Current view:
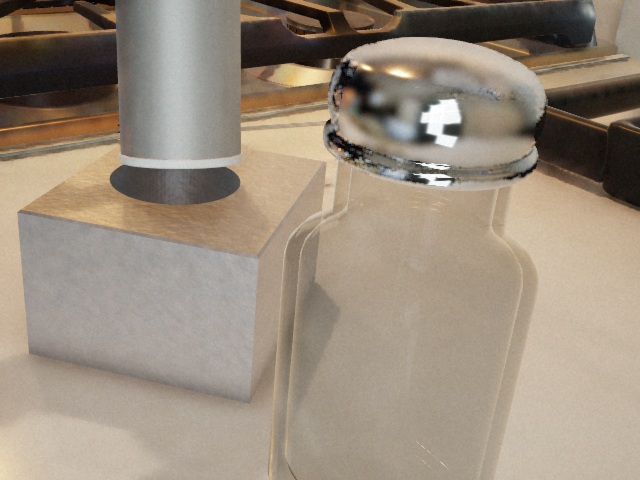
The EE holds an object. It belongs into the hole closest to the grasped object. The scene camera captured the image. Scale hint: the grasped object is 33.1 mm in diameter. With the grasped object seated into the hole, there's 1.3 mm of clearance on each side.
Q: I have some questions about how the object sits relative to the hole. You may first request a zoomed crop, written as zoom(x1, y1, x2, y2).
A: zoom(0, 0, 300, 300)
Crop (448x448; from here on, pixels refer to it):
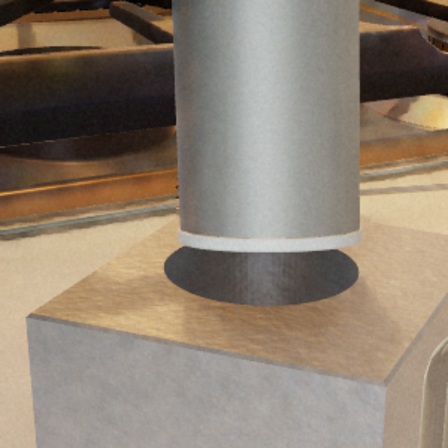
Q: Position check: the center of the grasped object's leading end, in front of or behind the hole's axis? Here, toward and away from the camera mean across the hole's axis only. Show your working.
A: Lower end at (271, 240), hole at (262, 267)
Gap along the axis ≈ 6.3 mm
Pushed straight in, it lands at (270, 273)
Its miss has a component of 5.3 px toward the viewer
Scale that way ≈ 2.04 px/mm
Offset = 5.3 / 2.04 = 2.6 mm
=> In front
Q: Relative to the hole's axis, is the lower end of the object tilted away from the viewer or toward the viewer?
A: Toward
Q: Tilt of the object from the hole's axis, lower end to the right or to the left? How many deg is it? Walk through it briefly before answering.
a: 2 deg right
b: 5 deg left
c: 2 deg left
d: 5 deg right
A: Lower end at (271, 240)
30 mm back along its center line: (267, 71)
If it were straight, that would be at (273, 76)
The difference has a component of 6.2 px to the left
At about 5.85 px/mm, that's 6.2 / 5.85 = 1.1 mm
Its top leans asin(1.1 / 30) = 2° that way, so its lower end points to the right
=> a
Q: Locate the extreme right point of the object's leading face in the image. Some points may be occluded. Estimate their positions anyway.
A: (362, 240)
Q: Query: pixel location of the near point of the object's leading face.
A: (270, 253)
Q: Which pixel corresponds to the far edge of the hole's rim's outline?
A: (263, 233)
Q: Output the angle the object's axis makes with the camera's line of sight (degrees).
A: 83
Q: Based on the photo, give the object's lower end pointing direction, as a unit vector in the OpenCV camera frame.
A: [-0.02, 0.98, 0.22]
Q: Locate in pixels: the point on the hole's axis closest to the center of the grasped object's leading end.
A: (263, 235)
